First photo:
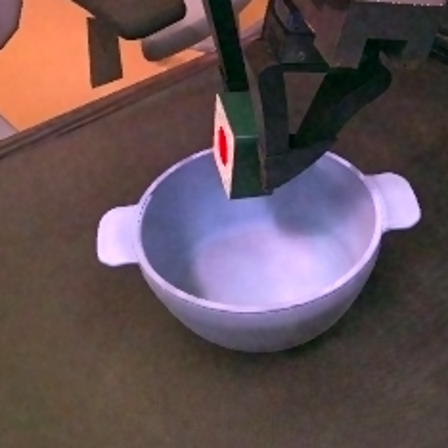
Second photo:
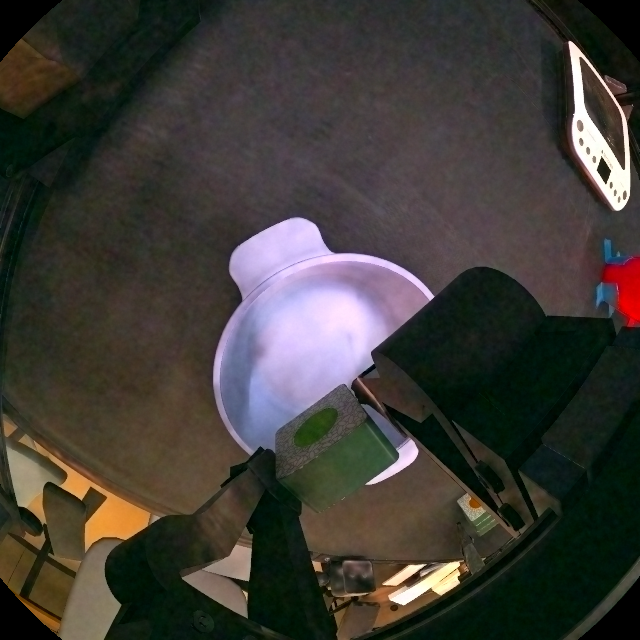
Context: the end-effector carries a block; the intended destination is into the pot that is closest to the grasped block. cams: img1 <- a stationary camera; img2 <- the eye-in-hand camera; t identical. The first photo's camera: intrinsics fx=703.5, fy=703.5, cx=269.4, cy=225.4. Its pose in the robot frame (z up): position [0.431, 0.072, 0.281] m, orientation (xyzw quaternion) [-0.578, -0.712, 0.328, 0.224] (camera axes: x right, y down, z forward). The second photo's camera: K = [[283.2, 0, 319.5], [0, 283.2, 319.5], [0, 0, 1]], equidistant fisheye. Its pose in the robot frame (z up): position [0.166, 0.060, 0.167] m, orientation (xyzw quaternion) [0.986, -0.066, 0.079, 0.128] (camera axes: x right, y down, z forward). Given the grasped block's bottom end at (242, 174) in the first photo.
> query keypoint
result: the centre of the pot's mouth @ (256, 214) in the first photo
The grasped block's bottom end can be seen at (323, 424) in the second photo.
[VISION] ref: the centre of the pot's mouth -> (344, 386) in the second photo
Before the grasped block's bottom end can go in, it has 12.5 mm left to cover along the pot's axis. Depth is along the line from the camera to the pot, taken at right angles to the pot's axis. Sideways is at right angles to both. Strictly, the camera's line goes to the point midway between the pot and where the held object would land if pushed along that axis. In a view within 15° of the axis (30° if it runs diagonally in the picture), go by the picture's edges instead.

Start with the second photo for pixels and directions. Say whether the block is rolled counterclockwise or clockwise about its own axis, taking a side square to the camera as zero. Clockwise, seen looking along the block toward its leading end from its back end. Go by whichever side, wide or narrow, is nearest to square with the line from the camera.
Counterclockwise
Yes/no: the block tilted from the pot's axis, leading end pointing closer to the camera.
No
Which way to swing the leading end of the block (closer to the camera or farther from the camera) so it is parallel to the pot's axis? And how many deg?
9° closer
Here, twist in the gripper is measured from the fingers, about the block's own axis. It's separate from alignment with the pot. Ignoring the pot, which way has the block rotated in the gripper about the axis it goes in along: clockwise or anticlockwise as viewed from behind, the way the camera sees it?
clockwise
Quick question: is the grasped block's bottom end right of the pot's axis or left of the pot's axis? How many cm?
1.6 cm left
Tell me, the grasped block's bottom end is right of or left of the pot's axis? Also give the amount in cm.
1.6 cm left
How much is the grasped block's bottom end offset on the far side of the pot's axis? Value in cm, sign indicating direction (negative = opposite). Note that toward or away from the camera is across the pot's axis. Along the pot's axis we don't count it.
+0.6
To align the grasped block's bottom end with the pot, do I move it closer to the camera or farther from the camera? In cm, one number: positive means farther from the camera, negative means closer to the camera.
-0.6
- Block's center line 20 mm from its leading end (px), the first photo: (245, 142)
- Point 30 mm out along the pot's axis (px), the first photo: (251, 166)
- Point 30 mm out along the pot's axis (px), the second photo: (364, 422)
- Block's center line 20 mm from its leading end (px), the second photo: (331, 446)
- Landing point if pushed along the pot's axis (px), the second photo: (318, 409)
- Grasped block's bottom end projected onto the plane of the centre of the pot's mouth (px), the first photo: (244, 194)
